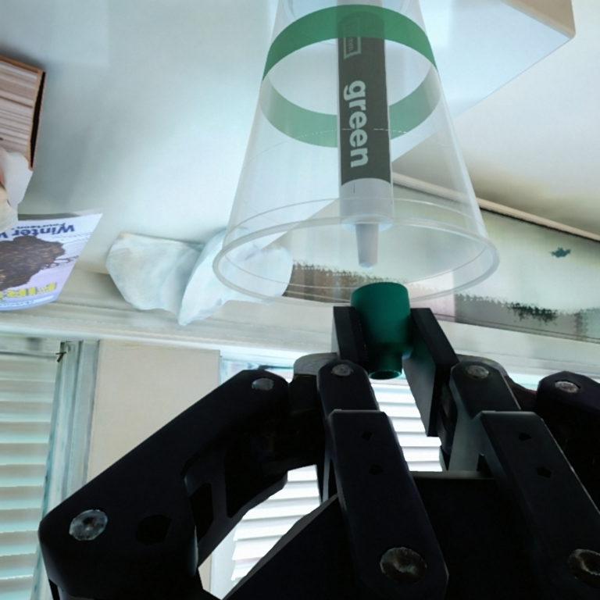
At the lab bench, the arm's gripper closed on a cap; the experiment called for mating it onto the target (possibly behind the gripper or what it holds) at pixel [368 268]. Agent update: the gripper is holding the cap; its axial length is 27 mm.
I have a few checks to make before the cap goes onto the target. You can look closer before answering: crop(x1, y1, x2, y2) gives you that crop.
crop(260, 220, 440, 400)
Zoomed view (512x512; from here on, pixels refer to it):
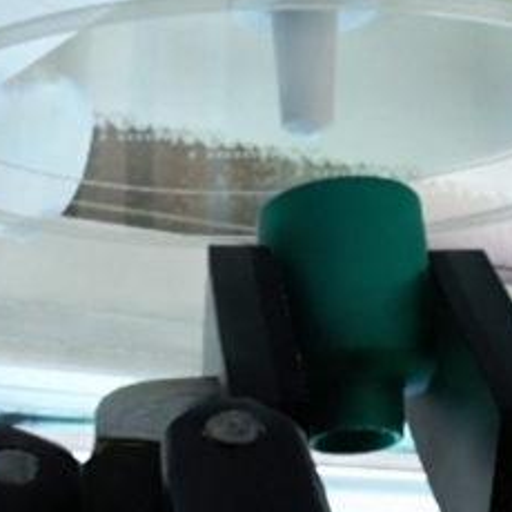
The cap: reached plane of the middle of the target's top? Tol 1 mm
no
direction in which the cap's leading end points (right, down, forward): [0.00, -0.90, 0.44]
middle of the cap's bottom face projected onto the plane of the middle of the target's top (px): [335, 136]
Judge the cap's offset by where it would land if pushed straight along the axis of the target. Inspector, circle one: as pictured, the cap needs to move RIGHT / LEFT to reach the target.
Left
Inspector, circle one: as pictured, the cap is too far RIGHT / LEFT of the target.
Right
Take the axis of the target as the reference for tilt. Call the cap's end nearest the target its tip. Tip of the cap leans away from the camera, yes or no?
Yes
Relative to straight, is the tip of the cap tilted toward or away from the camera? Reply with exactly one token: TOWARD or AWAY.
AWAY
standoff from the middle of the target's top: 8 mm
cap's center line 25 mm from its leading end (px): [352, 422]
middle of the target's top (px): [307, 138]
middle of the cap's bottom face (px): [337, 207]
